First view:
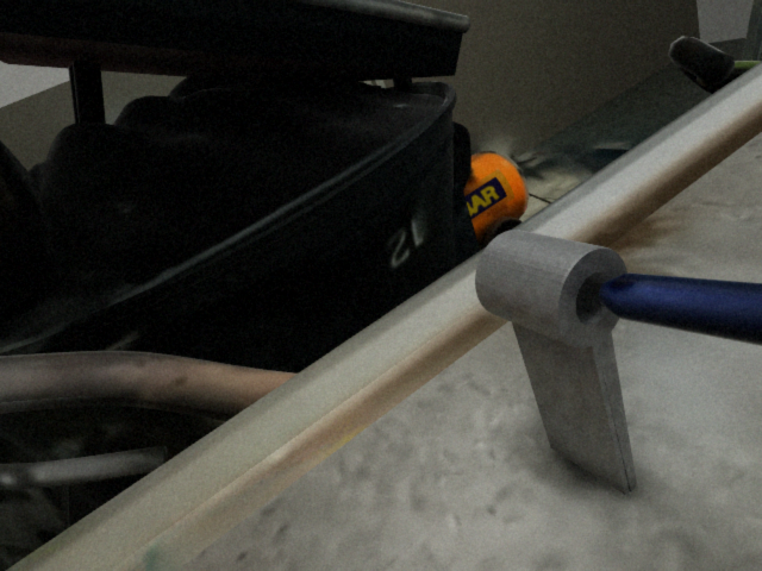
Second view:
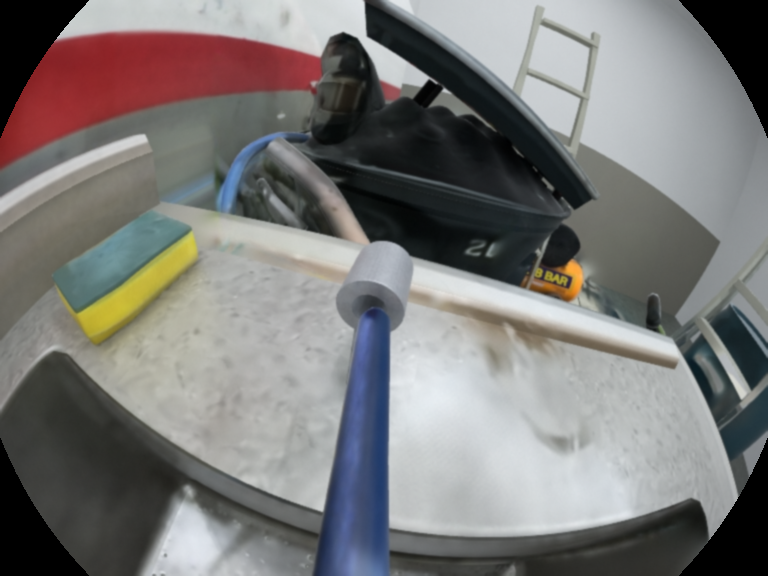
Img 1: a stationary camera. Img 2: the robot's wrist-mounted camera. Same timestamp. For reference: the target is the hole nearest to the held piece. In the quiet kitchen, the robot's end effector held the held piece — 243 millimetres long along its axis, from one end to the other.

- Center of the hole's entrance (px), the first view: [594, 298]
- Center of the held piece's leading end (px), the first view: [605, 293]
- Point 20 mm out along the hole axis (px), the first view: [680, 324]
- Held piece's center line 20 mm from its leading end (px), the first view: [700, 305]
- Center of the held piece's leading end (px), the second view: [375, 313]
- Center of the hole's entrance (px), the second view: [369, 309]
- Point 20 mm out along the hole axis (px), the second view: [353, 354]
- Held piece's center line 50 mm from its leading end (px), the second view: [362, 463]
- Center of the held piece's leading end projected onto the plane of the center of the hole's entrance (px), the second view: [376, 310]
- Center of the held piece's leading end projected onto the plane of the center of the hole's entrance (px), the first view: [601, 292]

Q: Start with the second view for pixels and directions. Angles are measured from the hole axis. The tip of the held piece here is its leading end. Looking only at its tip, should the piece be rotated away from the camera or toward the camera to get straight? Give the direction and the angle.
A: Toward the camera, 3.7°

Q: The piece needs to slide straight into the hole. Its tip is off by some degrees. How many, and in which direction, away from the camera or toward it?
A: 3.7 degrees, away from the camera.

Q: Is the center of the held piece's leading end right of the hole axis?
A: Yes

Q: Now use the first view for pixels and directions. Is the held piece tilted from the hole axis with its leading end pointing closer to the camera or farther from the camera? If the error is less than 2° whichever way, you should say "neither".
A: Closer
